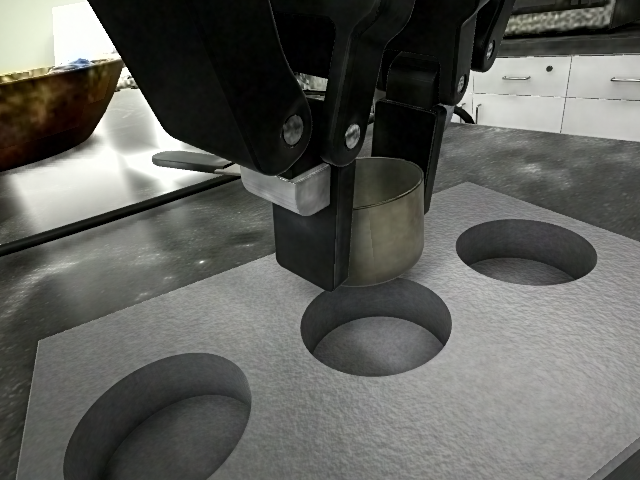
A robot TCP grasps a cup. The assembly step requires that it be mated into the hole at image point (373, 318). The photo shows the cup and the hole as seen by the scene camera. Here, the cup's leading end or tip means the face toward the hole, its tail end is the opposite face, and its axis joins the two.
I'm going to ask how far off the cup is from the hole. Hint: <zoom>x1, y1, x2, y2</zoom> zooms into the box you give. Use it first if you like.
<zoom>260, 170, 540, 450</zoom>
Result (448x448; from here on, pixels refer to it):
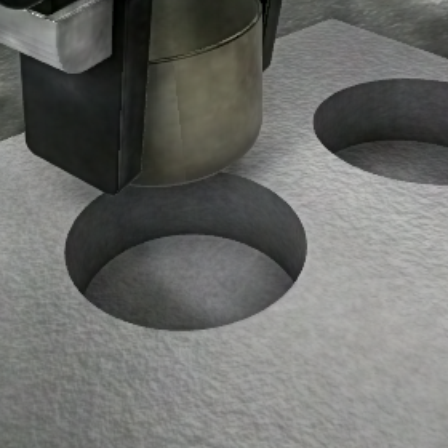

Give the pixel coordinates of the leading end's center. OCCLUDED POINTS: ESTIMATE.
[164, 140]

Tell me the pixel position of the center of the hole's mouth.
[182, 237]

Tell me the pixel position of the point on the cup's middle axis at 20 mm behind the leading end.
[153, 52]

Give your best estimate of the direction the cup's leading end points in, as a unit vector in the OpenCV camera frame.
[0.15, 0.87, 0.48]

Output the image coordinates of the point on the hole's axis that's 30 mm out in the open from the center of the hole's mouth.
[168, 86]

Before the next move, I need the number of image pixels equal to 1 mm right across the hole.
5.7

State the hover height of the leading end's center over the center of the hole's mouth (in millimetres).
4 mm

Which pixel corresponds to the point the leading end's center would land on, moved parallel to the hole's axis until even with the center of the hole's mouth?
[165, 156]

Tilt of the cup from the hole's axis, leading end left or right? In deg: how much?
Right, 1°

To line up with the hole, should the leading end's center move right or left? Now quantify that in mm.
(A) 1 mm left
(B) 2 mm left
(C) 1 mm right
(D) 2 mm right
D

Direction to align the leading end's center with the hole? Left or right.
Right

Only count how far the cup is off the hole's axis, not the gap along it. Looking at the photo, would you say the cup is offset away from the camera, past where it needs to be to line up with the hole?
Yes

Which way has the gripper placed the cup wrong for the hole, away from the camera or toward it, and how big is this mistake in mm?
Away from the camera, 26 mm.

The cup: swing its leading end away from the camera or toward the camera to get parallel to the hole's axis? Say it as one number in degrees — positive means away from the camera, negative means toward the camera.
0
